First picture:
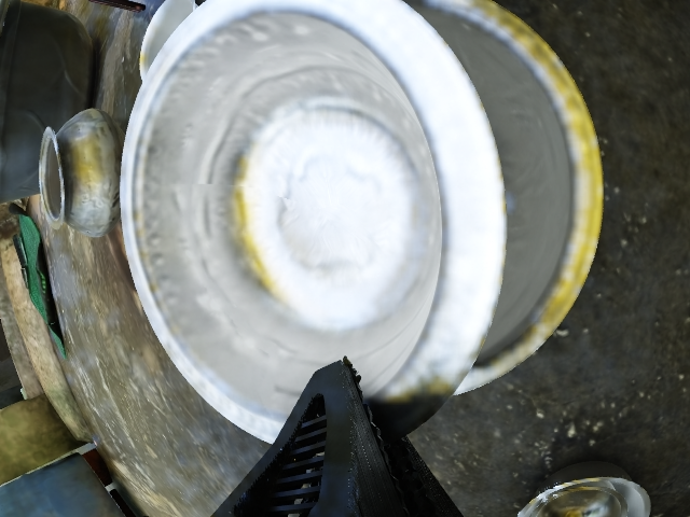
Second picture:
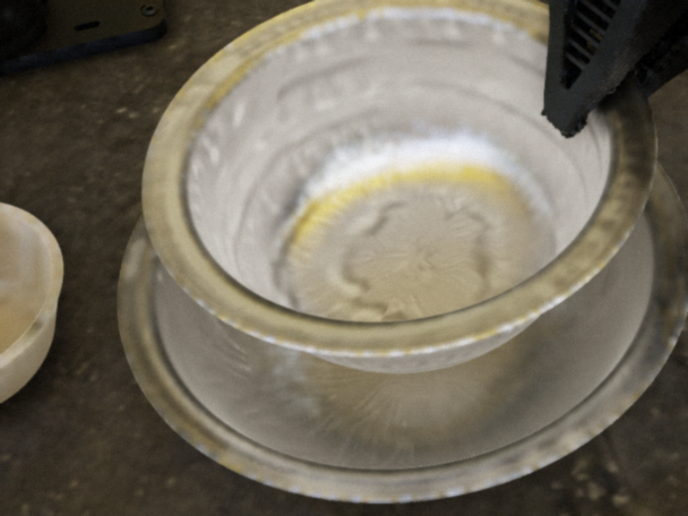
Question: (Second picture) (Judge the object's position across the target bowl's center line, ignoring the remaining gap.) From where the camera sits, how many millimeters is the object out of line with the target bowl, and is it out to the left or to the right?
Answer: 6 mm, to the right
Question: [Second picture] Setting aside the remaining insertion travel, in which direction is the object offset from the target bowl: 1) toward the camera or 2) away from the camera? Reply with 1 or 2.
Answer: 1
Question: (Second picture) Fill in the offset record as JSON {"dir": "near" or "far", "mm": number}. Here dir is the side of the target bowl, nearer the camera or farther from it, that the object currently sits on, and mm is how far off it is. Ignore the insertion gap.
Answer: {"dir": "near", "mm": 14}
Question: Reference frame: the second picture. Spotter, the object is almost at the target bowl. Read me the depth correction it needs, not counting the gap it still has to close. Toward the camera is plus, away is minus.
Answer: -14 mm
